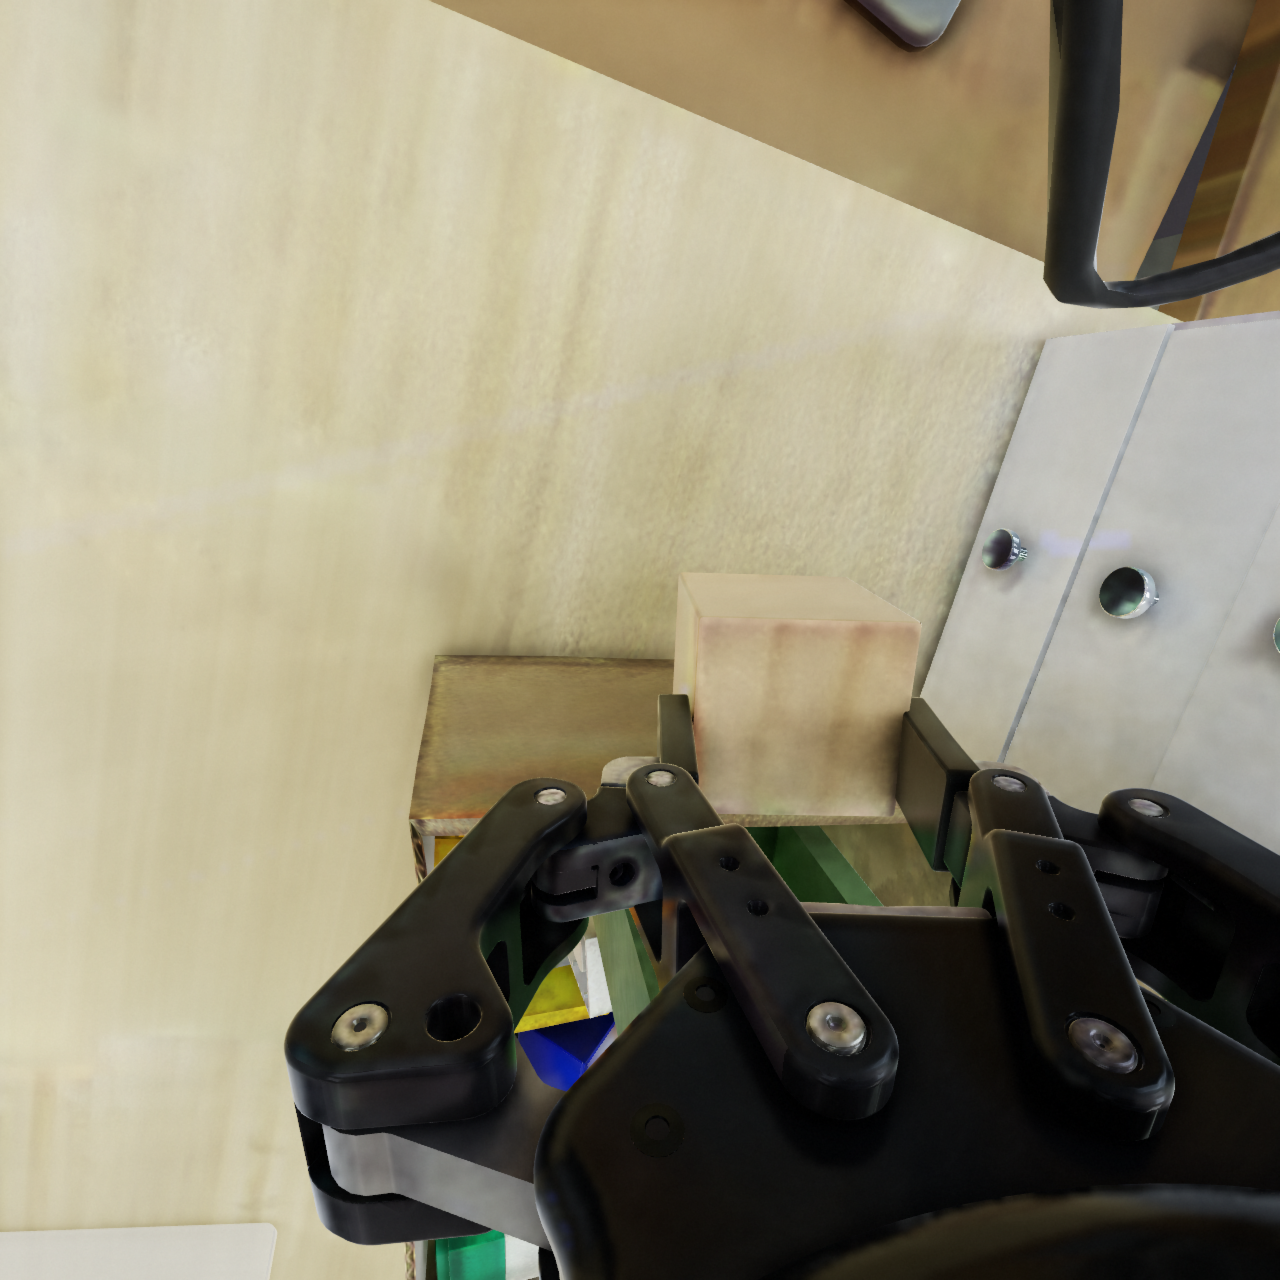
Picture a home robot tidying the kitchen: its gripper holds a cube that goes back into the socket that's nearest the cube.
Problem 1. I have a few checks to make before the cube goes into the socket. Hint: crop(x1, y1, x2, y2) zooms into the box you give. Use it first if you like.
crop(460, 390, 1000, 930)
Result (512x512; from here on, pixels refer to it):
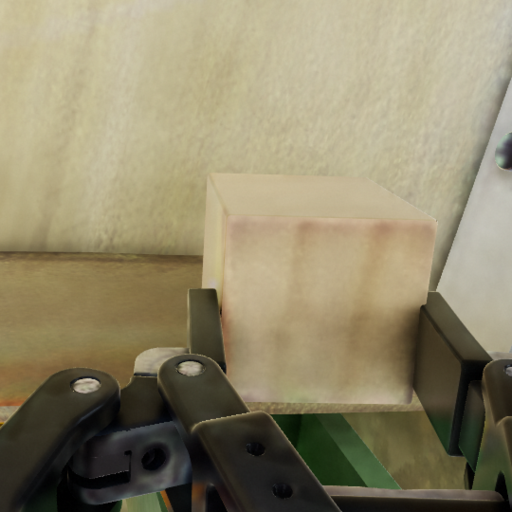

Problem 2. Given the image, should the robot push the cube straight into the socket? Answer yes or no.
No. Tilt the cube's tail end 3° right, pivoting on its leading end. Twist it 10° counterclockwise, as seen from its tail end. Shift the cube 4.7 mm left and 4.4 mm away from the camera. Then guide it straight in.

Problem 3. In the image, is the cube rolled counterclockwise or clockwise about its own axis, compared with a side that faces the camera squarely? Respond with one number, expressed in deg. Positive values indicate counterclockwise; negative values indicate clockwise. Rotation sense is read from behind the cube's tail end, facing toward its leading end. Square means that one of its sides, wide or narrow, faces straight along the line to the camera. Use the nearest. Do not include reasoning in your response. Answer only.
14
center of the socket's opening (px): (261, 449)
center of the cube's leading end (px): (292, 356)
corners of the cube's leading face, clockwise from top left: (199, 318), (351, 321), (412, 405), (215, 402)
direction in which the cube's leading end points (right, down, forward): [-0.03, 0.96, 0.27]
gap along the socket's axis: 33.5 mm
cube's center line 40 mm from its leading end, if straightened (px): (314, 217)
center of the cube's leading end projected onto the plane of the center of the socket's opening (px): (276, 460)
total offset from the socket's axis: 6.4 mm
